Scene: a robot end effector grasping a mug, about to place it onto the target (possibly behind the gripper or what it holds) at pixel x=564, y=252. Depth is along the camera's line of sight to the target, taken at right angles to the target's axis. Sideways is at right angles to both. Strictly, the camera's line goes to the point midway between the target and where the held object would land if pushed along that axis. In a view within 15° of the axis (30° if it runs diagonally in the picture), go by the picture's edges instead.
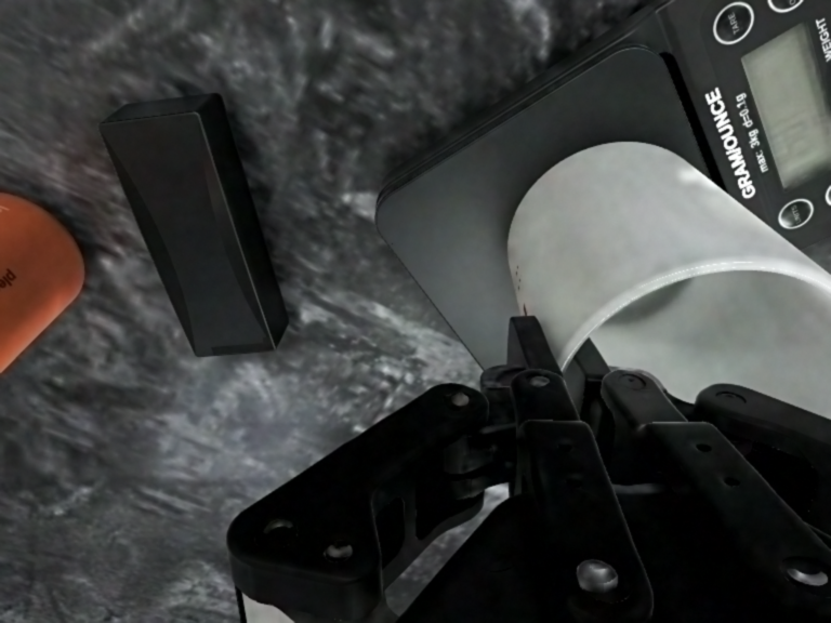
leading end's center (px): (606, 239)
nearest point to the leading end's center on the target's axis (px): (570, 268)
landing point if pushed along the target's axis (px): (598, 224)
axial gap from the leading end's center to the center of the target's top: 14.6 mm
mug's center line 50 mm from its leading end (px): (646, 305)
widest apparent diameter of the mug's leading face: 210 px
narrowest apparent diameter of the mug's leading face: 171 px
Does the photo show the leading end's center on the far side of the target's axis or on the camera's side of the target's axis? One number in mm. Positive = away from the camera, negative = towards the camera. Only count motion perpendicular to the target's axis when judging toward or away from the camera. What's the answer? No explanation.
-5.8
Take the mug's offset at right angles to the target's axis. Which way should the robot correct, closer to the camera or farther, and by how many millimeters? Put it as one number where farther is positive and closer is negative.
+5.8 mm
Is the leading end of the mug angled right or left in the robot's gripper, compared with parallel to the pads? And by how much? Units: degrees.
0°
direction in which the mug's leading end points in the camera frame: [0.02, -0.54, 0.84]
